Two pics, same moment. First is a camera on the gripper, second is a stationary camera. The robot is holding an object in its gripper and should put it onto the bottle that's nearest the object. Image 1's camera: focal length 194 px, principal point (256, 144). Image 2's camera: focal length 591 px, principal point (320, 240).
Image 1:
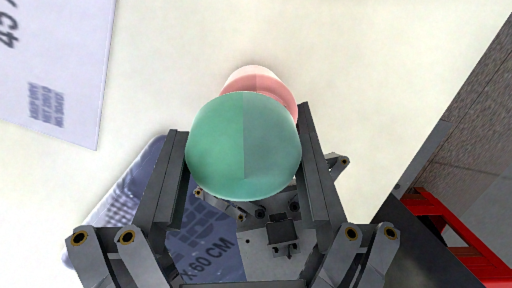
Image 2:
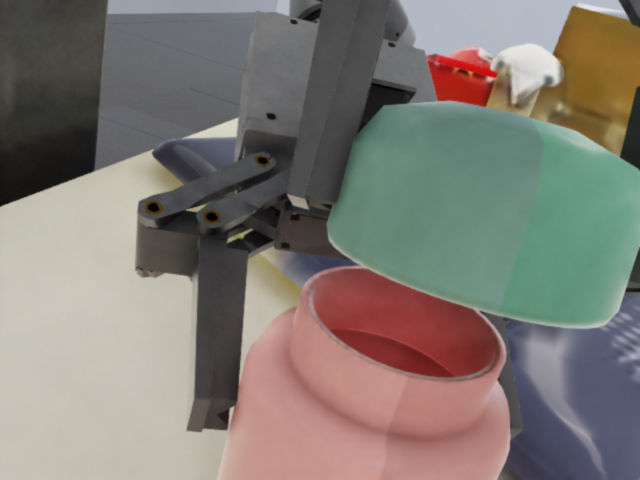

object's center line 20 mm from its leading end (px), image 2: (486, 195)
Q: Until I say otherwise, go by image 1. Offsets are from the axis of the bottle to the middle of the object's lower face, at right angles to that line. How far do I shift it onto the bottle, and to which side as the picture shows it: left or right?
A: 10 mm to the right
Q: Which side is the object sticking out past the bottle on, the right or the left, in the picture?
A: left
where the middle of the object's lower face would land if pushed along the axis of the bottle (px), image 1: (244, 127)
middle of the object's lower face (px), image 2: (463, 269)
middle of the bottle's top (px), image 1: (257, 127)
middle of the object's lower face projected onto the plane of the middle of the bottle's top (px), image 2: (440, 327)
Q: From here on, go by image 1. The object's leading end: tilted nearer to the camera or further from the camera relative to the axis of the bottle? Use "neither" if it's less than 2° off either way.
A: nearer
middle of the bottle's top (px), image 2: (403, 317)
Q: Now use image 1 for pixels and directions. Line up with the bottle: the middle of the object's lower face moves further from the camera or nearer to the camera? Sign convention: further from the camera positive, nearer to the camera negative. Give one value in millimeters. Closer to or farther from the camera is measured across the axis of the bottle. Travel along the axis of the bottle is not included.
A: 1
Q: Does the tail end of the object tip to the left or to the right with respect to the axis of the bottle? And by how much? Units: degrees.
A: 0°
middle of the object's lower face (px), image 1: (244, 136)
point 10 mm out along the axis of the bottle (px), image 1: (257, 131)
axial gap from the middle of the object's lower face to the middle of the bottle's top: 18 mm
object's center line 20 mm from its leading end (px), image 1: (244, 154)
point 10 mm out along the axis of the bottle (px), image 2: (414, 286)
